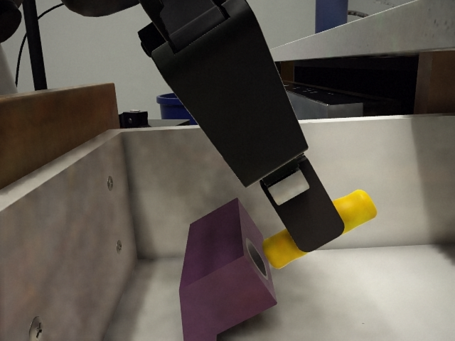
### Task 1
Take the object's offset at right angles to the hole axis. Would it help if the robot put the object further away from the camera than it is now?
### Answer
Yes
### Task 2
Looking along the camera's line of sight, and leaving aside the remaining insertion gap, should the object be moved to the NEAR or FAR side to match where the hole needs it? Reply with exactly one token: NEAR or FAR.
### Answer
FAR
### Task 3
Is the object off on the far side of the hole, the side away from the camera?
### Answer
No
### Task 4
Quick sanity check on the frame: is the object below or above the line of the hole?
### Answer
Below
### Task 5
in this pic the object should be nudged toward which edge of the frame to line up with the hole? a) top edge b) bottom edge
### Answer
a
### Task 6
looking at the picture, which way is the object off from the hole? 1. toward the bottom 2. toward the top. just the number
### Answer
1
